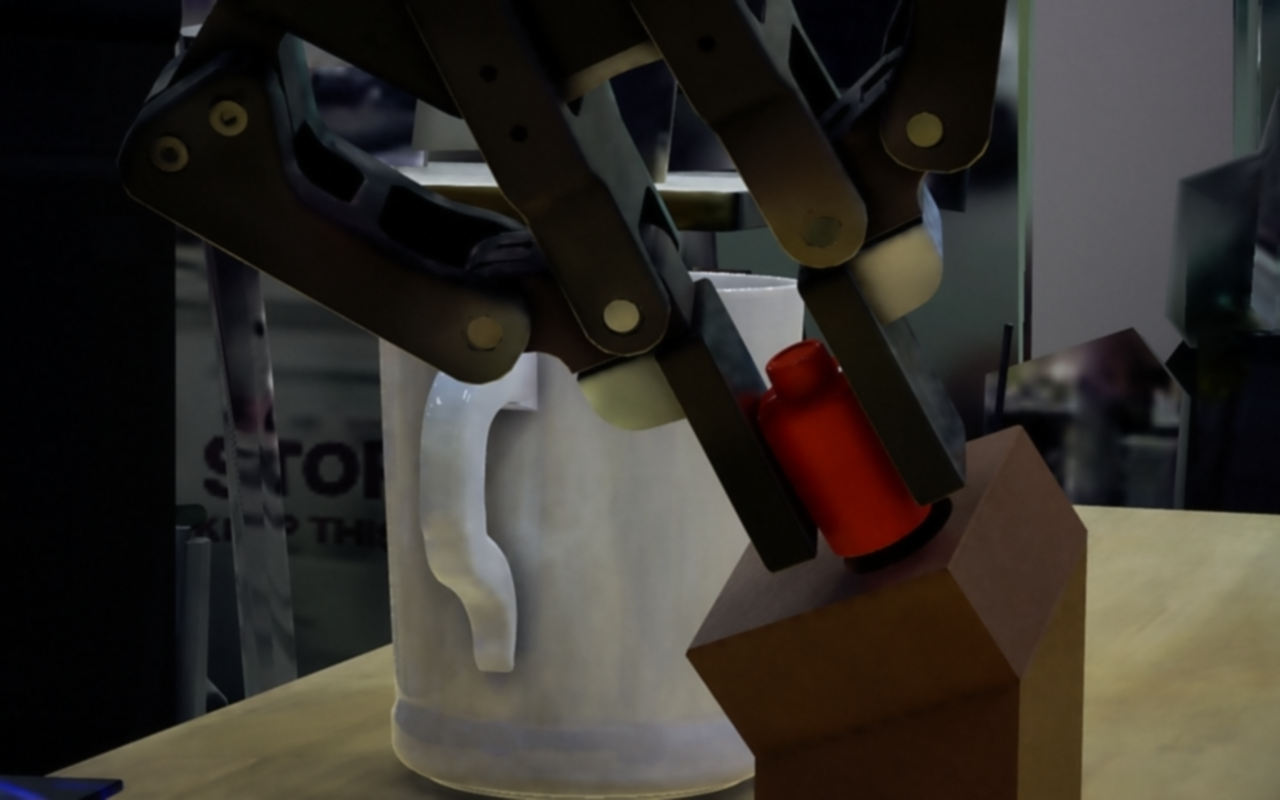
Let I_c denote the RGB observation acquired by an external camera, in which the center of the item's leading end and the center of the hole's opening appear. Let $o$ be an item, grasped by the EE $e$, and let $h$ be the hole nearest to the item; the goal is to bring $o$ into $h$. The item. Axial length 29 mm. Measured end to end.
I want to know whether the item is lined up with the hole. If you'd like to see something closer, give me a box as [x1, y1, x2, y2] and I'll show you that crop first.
[650, 300, 990, 640]
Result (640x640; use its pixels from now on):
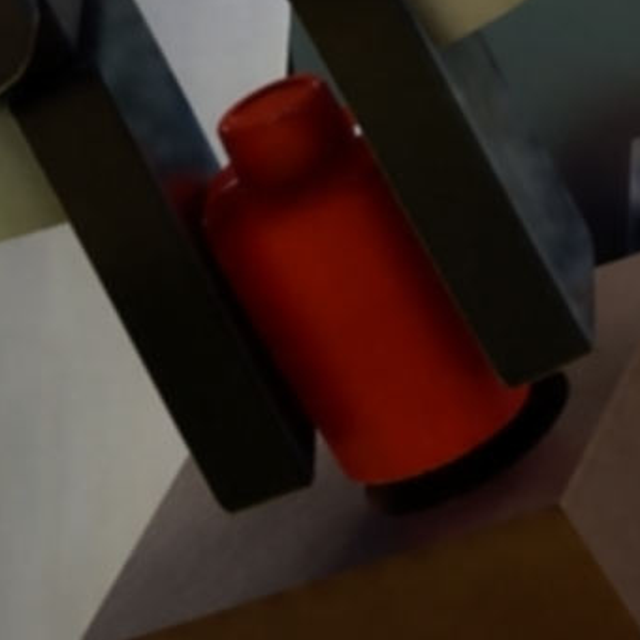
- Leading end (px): (436, 427)
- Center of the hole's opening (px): (466, 439)
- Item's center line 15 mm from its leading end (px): (349, 257)
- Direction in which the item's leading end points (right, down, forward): [0.45, 0.85, 0.29]
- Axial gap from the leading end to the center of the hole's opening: 3.5 mm
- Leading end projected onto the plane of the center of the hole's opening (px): (460, 464)
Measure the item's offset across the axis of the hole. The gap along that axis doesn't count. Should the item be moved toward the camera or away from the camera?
away from the camera
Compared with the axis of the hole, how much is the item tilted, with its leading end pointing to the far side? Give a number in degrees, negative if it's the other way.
-2
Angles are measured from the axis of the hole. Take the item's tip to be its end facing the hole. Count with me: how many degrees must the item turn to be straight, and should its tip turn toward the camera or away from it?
2 degrees, away from the camera.
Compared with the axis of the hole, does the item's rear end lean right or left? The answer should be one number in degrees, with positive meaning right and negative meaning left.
5
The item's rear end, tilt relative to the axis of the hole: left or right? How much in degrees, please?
Right, 5°
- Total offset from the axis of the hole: 3.7 mm
